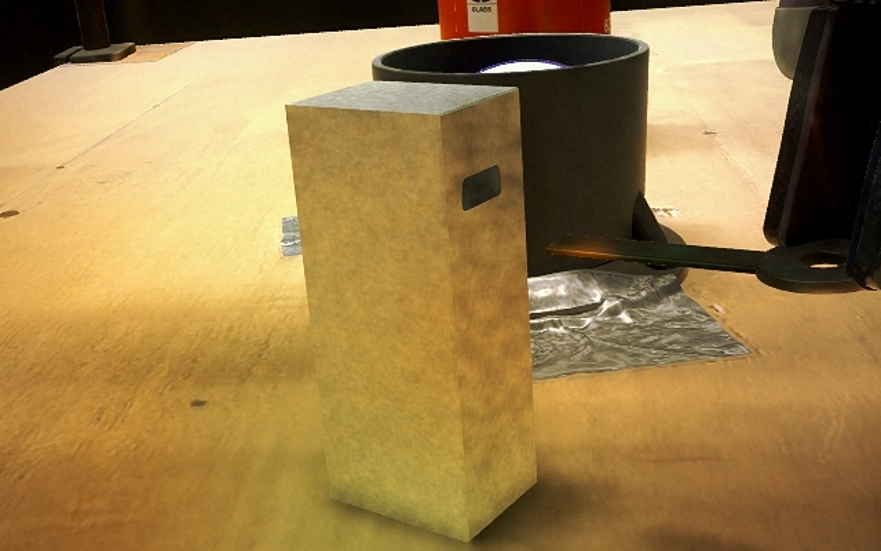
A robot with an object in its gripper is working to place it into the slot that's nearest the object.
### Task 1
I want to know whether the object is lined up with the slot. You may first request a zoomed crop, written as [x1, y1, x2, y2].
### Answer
[370, 40, 670, 340]
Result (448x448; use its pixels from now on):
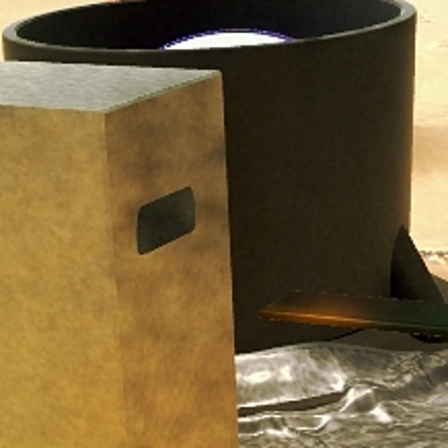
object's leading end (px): (274, 303)
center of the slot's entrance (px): (166, 219)
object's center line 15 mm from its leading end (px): (395, 313)
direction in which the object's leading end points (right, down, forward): [-0.82, -0.08, 0.56]
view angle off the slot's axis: 57°
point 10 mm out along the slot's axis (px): (241, 228)

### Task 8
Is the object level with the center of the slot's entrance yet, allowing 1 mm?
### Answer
no
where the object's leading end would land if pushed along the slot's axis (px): (183, 291)

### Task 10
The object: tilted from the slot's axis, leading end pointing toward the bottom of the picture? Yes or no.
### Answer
yes

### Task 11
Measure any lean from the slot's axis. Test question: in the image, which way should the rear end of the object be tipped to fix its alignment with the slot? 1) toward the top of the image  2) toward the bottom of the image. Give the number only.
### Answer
2

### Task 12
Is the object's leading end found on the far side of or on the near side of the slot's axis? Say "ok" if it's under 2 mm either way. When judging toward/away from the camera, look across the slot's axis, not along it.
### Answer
far side

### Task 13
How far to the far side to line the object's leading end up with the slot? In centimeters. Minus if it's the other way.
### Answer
-0.57

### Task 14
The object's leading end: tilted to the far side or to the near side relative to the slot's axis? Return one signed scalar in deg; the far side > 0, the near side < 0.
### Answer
0

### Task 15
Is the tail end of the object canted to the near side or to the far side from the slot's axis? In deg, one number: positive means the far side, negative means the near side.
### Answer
0
